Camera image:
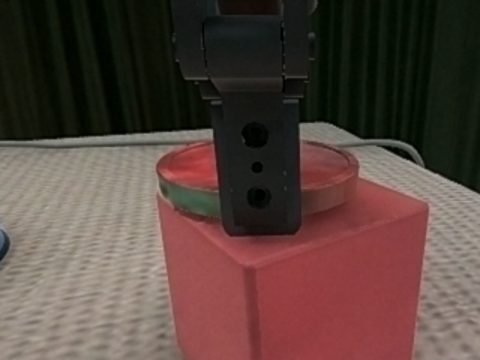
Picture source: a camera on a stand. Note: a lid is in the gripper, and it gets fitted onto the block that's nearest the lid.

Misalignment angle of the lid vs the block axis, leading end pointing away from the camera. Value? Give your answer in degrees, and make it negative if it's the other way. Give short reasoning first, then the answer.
If it were straight, the lid would be seen about 72° from end-on
It's seen about 71° from end-on
Its top leans 72 - 71 = 1° nearer to the camera, so its leading end points further from the camera
Answer: 1

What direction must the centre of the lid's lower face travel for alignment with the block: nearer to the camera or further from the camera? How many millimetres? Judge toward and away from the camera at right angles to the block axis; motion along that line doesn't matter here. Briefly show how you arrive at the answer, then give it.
Leading end at (261, 181), block at (288, 194)
Gap along the axis ≈ 2.3 mm
Pushed straight on, it lands at (261, 187)
Its miss has a component of 8.0 px further from the camera
Scale that way ≈ 0.93 px/mm
Offset = 8.0 / 0.93 = 8.6 mm
Answer: nearer, 8.6 mm

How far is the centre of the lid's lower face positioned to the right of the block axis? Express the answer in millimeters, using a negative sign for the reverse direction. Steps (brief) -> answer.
Leading end at (261, 181), block at (288, 194)
Gap along the axis ≈ 2.3 mm
Pushed straight on, it lands at (261, 187)
Its miss has a component of 26.4 px to the left
Scale that way ≈ 2.79 px/mm
Offset = 26.4 / 2.79 = 9.5 mm
Answer: -9.5

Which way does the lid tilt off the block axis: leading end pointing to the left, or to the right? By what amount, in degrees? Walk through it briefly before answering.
Leading end at (261, 181)
10 mm back along its center line: (260, 154)
If it were straight, that would be at (259, 154)
The difference has a component of 0.5 px to the right
At about 2.82 px/mm, that's 0.5 / 2.82 = 0.2 mm
Its top leans asin(0.2 / 10) = 1° that way, so its leading end points to the left
Answer: left, 1°

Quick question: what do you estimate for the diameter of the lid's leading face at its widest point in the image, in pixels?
199 px

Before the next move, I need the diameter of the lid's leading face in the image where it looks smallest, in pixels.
64 px

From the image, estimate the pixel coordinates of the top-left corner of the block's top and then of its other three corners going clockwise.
(149, 188), (310, 157), (435, 201), (246, 264)

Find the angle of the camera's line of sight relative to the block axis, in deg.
70°

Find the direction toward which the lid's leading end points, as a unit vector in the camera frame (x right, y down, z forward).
[-0.03, 0.92, 0.39]

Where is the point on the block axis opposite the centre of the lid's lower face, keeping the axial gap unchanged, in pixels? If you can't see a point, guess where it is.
(288, 188)
